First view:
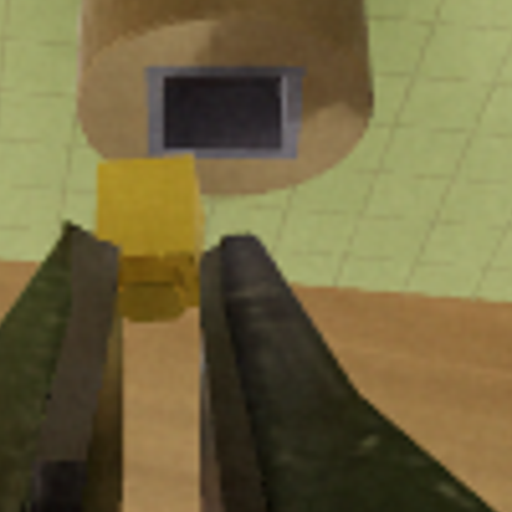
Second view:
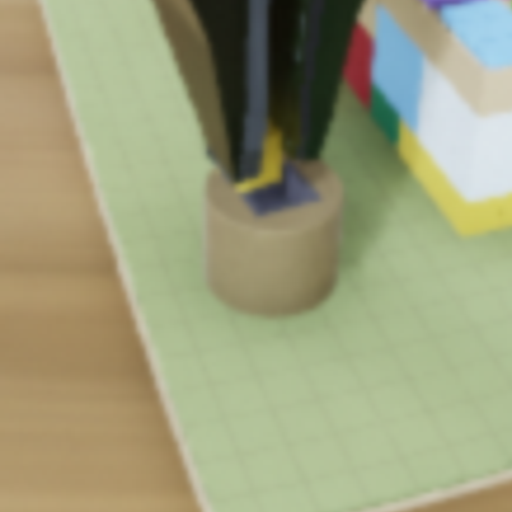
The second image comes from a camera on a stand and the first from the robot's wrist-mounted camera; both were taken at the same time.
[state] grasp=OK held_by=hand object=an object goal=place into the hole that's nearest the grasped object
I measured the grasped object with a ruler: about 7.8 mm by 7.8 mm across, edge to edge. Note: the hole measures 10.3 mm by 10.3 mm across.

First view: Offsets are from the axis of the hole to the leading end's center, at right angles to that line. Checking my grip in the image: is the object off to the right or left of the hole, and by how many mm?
Left, 6.0 mm
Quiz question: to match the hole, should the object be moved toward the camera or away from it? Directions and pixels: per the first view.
Toward it
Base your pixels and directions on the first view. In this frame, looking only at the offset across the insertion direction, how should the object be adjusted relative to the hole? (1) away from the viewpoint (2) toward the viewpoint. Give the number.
2
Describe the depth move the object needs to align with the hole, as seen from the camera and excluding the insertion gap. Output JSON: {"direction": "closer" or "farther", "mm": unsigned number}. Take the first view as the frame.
{"direction": "closer", "mm": 2.0}
